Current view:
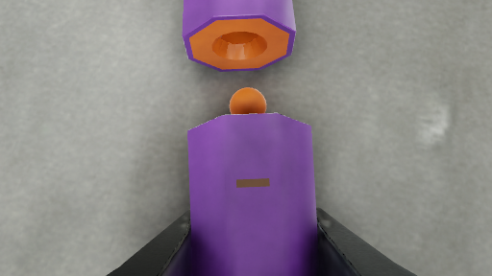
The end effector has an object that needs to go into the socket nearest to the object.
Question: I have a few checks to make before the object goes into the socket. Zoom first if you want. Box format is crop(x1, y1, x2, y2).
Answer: crop(110, 20, 340, 250)
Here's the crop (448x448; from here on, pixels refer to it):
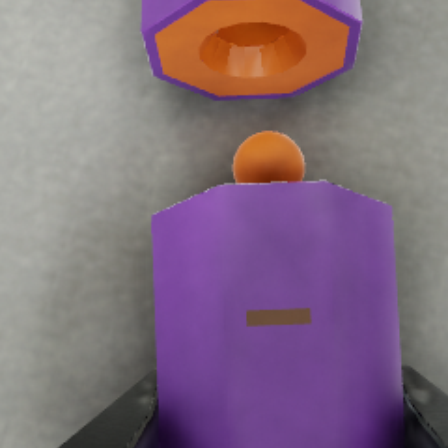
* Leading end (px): [267, 135]
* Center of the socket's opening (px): [252, 50]
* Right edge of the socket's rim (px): [305, 48]
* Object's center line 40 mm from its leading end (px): [279, 395]
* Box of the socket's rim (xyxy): [201, 23, 303, 75]
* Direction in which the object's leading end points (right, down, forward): [-0.04, -0.94, 0.34]
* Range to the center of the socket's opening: 14.5 cm
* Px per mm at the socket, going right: 6.2
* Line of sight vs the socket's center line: 61°
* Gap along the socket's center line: 15.2 mm
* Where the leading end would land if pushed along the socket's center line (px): [263, 47]
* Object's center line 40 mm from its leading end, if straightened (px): [280, 396]
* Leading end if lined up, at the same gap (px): [256, 137]
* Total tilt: 2°
